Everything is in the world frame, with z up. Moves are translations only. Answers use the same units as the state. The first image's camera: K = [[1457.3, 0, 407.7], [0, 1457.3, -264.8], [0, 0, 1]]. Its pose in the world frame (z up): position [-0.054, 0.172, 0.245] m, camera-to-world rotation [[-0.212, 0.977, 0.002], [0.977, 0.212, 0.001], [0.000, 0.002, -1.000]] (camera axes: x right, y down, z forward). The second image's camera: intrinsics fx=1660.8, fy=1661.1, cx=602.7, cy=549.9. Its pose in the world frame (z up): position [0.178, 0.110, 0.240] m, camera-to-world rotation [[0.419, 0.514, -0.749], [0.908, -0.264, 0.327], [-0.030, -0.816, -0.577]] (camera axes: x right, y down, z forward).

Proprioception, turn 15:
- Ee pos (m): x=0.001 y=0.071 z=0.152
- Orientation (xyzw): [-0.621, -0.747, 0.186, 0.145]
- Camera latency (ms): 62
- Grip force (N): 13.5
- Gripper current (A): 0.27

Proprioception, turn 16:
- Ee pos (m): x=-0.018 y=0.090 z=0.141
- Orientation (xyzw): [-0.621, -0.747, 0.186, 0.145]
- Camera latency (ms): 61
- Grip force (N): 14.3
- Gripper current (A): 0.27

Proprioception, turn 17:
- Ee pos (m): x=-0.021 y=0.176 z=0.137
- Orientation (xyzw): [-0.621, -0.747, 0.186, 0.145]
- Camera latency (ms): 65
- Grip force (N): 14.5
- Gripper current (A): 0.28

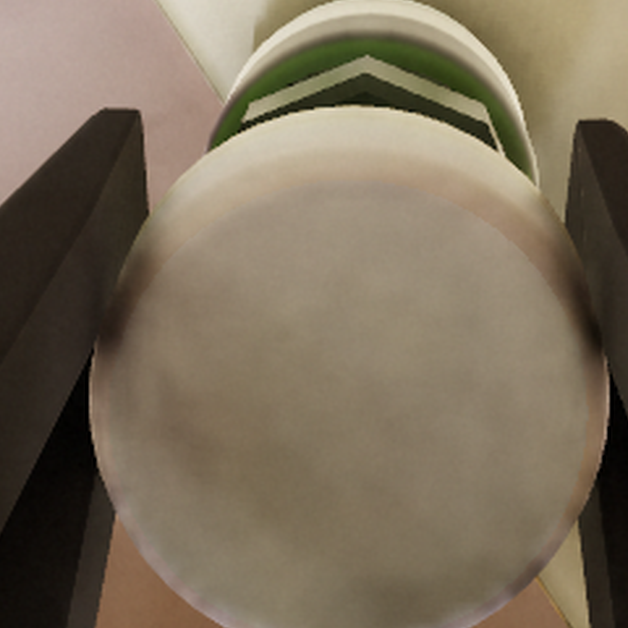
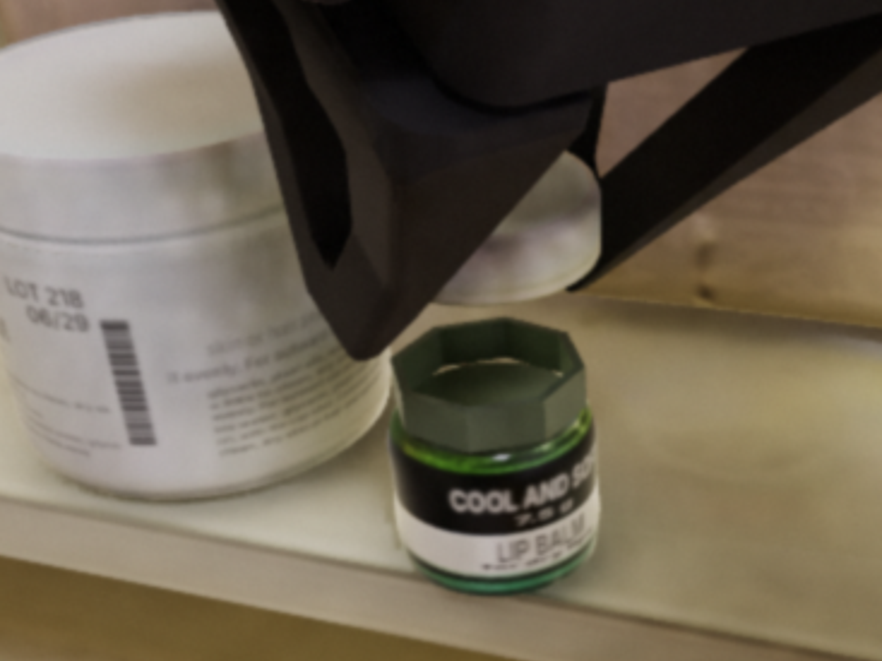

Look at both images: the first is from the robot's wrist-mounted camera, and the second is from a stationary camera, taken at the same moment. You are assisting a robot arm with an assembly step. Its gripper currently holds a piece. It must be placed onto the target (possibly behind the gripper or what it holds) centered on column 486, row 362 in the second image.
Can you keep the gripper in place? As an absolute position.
x=-0.021 y=0.176 z=0.137
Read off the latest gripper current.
0.28 A
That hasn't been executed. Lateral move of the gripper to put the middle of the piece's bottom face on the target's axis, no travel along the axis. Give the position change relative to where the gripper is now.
x=0.000 y=0.000 z=0.000
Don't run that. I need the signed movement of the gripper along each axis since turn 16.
x=-0.003 y=0.086 z=-0.004
